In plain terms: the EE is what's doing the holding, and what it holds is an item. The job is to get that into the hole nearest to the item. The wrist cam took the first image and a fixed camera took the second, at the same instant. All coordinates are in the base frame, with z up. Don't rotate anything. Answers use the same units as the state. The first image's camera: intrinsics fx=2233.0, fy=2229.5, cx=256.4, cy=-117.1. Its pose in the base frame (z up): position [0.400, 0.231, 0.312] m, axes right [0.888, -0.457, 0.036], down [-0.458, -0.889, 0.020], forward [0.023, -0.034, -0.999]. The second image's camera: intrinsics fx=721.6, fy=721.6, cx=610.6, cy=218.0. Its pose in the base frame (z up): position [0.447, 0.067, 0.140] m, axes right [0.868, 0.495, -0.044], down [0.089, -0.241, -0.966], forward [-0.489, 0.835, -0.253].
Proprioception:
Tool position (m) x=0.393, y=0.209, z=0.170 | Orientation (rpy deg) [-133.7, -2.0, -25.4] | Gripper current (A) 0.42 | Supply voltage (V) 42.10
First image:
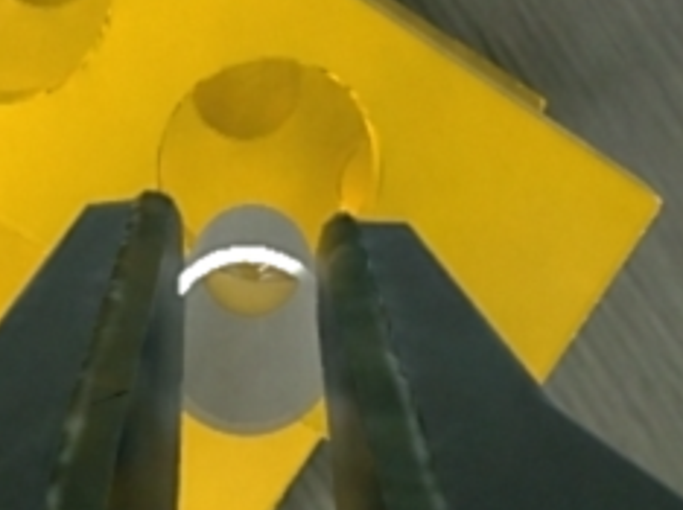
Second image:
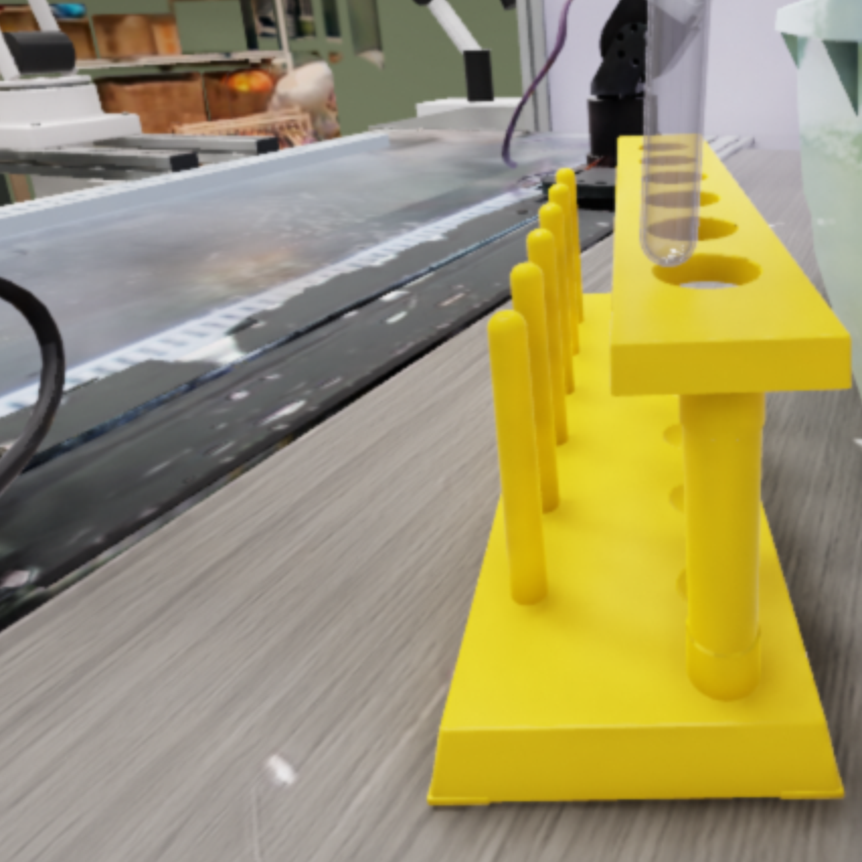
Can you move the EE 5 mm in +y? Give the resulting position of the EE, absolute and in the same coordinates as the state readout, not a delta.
x=0.393, y=0.214, z=0.170
